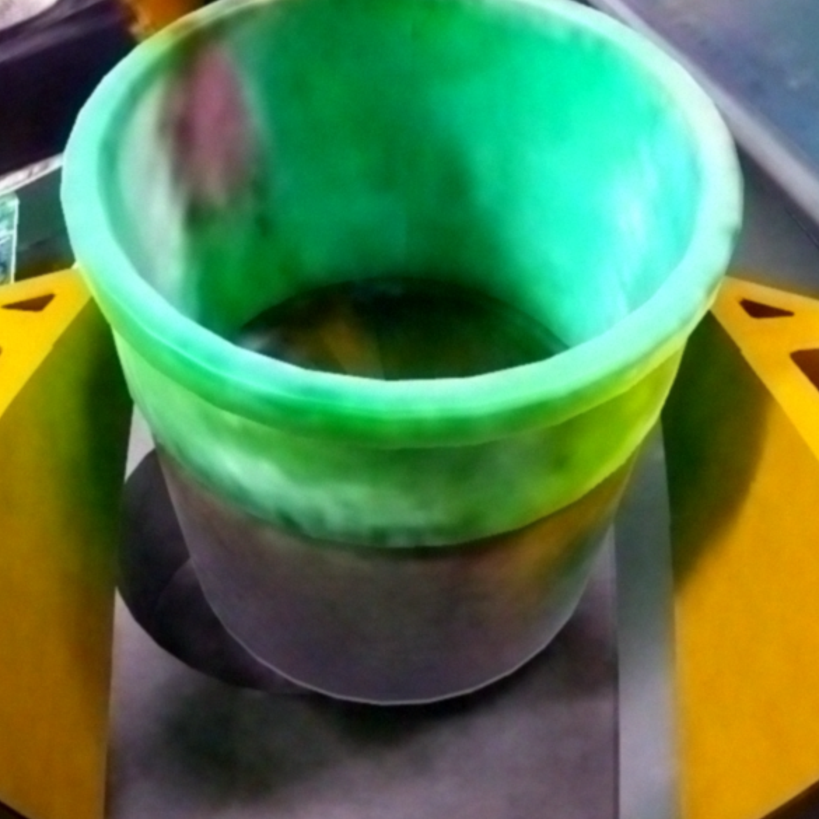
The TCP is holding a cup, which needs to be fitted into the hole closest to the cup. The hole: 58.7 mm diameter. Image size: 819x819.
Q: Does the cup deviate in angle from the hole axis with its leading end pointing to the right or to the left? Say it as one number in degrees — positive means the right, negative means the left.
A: 1

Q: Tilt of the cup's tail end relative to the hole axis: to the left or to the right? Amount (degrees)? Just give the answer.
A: Left, 1 degree

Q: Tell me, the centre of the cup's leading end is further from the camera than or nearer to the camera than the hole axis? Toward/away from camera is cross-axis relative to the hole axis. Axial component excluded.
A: Nearer

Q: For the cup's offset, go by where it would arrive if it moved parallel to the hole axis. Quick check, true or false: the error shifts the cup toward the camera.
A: True

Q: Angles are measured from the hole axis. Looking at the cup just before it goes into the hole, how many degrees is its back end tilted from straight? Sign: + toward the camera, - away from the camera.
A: +10°
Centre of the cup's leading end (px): [393, 518]
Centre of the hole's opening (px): [299, 527]
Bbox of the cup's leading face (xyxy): [189, 363, 594, 705]
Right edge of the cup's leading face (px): [591, 502]
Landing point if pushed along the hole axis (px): [391, 557]
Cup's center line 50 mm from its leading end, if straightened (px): [404, 235]
